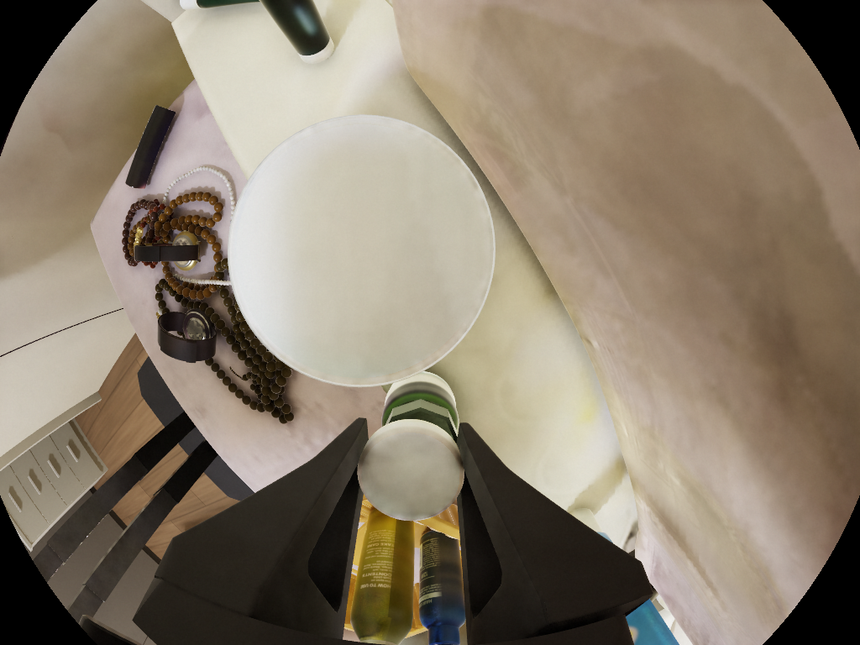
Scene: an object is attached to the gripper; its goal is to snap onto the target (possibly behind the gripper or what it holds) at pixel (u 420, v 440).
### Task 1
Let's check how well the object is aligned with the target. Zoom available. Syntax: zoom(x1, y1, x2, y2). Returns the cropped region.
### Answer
zoom(310, 380, 470, 540)
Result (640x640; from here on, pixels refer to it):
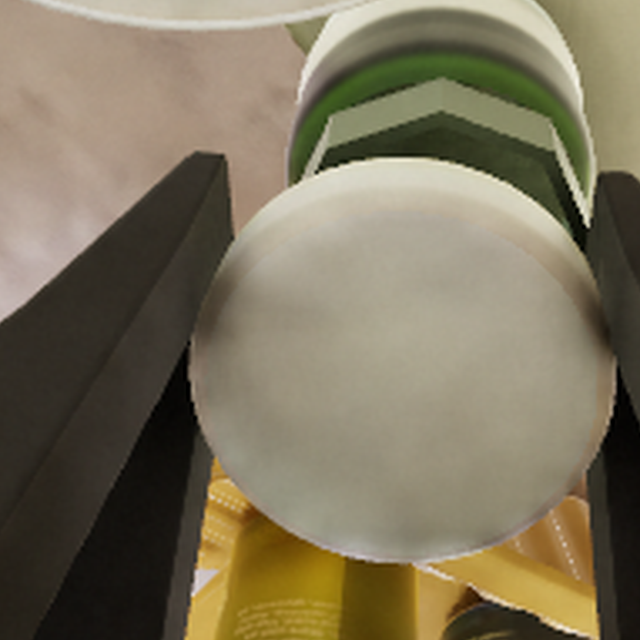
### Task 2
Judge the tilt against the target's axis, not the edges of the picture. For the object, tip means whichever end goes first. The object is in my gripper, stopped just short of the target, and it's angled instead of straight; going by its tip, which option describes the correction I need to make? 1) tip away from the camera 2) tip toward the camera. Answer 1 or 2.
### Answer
2
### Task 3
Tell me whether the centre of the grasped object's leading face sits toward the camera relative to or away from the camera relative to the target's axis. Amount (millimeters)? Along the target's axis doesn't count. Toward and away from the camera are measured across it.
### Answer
away, 1.7 mm
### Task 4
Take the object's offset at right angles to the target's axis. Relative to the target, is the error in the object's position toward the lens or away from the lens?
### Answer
Away from the lens
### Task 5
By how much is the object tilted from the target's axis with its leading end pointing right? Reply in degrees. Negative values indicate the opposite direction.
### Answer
1
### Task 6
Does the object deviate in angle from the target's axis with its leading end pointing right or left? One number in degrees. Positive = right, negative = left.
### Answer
1
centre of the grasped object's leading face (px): (405, 346)
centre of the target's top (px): (439, 244)
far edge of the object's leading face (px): (402, 515)
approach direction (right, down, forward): [-0.03, -0.24, 0.97]
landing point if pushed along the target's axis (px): (408, 258)
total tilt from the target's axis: 16°
